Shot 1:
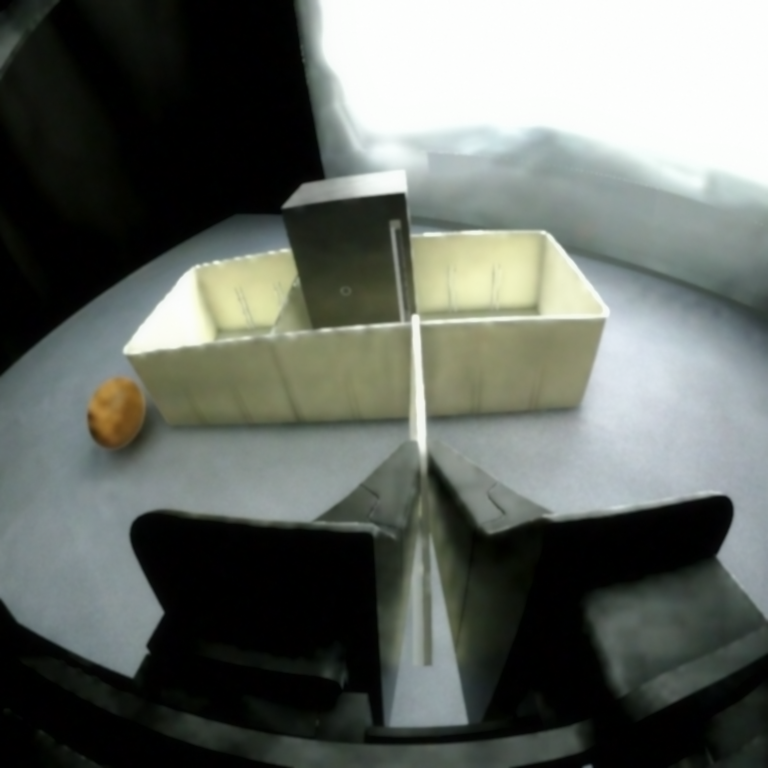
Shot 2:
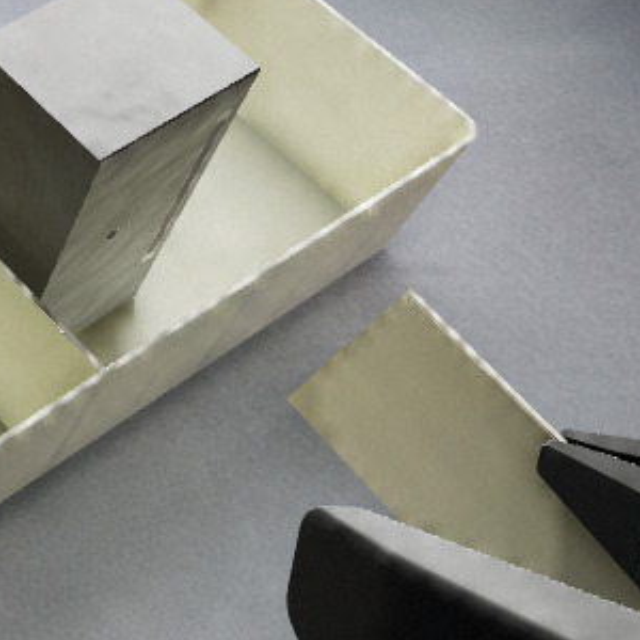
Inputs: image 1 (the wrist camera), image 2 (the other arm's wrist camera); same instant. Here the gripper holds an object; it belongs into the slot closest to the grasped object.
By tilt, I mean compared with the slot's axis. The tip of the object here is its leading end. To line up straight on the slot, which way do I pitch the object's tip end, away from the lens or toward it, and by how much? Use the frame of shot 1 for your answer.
Away from the lens, 5°

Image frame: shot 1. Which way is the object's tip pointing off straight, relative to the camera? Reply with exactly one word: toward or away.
toward

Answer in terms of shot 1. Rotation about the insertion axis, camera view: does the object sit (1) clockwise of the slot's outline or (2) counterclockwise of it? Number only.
1

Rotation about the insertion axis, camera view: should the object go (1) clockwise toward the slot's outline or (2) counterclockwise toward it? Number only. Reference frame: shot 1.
2

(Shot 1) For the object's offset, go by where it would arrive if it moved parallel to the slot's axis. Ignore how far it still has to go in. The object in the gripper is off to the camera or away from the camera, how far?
Away from the camera, 6.8 mm.

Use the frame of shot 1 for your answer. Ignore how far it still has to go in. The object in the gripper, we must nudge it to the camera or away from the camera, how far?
To the camera, 6.8 mm.

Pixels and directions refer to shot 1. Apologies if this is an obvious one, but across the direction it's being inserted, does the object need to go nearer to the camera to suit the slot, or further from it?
nearer

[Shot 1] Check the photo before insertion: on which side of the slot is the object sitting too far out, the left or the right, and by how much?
The right, 4.5 mm
